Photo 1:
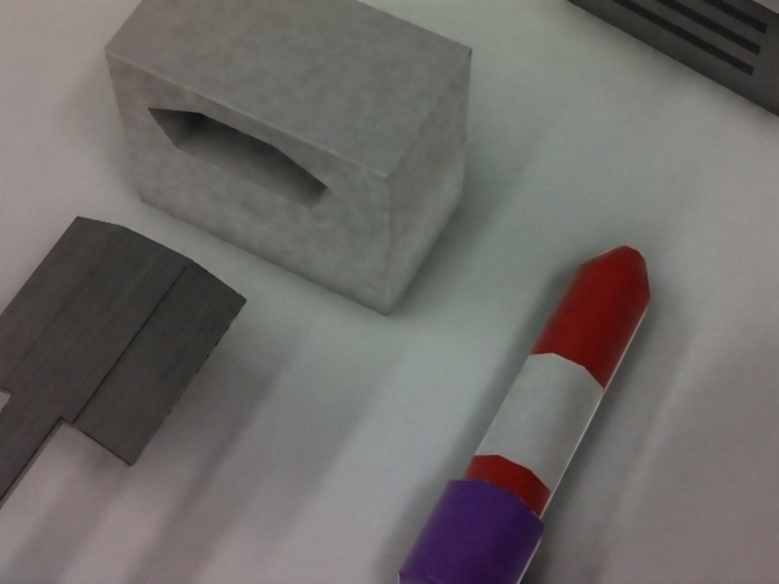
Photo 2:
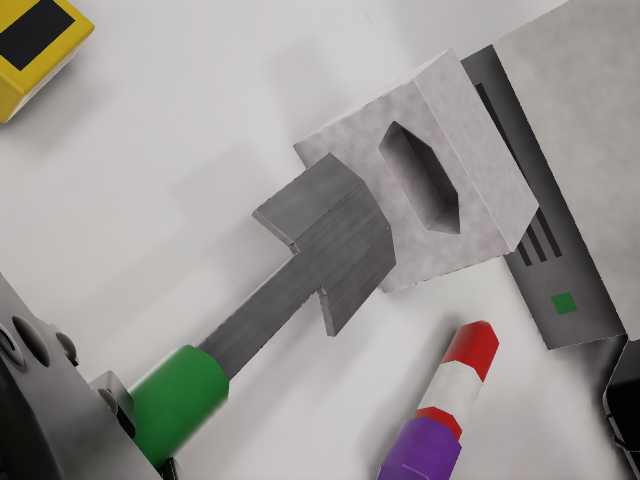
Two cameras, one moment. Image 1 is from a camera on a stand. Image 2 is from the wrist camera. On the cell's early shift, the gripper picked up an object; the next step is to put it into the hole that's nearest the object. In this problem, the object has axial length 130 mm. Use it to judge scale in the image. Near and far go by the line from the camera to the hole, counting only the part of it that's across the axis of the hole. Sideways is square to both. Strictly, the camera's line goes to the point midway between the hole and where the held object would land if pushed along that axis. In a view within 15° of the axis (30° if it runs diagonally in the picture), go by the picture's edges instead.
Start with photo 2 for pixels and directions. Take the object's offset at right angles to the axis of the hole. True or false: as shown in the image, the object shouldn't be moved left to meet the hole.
True
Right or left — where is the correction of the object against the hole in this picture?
Right
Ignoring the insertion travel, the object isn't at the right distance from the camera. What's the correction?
Bring it closer to the camera.
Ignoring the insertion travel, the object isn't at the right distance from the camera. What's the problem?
It's too far from the camera.
